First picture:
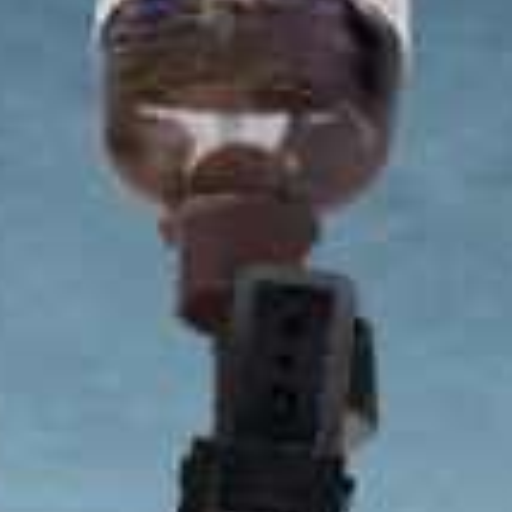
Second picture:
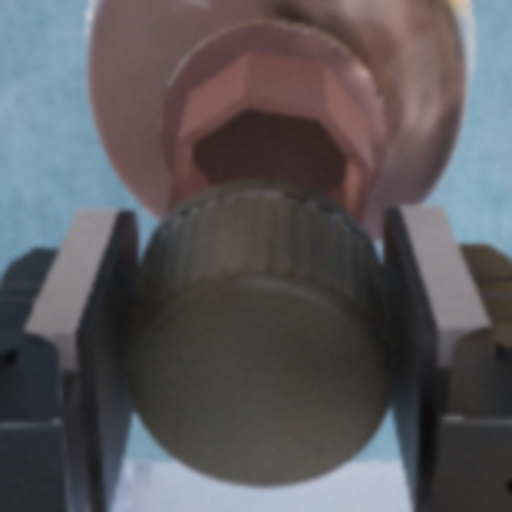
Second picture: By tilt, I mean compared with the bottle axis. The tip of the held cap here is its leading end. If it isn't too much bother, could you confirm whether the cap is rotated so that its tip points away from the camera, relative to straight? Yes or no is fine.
No
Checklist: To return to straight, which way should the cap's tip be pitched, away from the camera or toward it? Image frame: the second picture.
The tip should be pitched 4° away from the camera.
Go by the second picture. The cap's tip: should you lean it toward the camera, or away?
away
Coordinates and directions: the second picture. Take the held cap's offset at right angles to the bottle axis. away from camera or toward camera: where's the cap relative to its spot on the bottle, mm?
away from camera, 10.8 mm
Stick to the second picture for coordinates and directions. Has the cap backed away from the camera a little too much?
Yes
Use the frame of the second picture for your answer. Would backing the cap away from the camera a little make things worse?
Yes
